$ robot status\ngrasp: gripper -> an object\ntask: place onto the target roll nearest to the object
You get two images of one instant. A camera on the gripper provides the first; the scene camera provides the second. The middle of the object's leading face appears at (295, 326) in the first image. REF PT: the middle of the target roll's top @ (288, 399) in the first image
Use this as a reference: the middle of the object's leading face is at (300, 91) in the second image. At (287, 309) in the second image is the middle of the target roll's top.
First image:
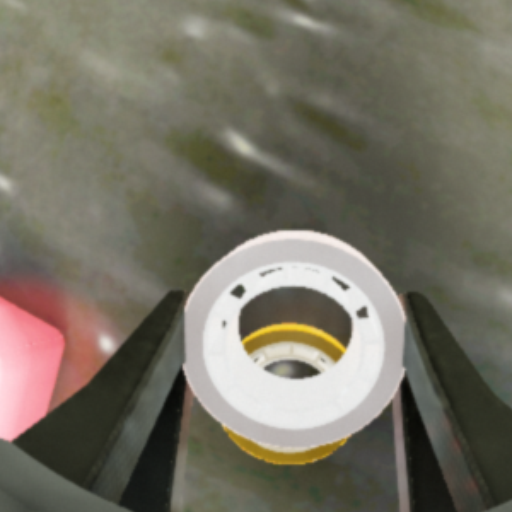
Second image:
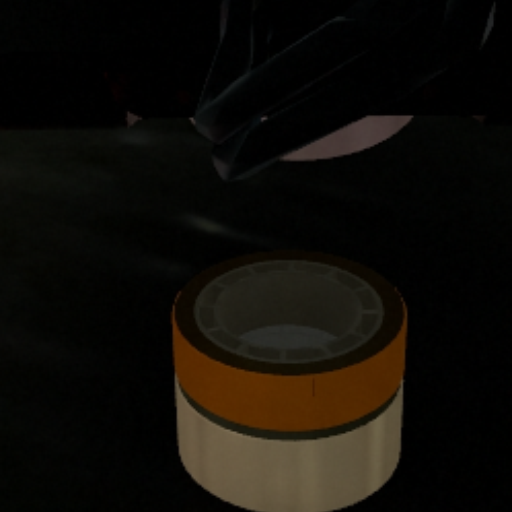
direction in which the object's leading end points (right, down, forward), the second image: [0.14, 0.76, 0.63]

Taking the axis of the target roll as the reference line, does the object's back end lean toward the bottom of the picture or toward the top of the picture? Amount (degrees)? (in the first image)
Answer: 8° down
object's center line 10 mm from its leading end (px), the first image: (294, 339)

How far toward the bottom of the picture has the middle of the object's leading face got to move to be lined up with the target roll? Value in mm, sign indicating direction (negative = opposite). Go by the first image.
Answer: 25.6

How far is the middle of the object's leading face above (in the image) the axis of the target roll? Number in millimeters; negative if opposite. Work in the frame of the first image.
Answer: 25.6
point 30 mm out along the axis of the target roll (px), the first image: (284, 431)
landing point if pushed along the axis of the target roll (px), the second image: (299, 237)

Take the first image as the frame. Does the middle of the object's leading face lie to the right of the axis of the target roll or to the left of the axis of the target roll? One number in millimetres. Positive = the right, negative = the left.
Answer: 2.6
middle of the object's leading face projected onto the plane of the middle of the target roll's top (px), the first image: (298, 313)
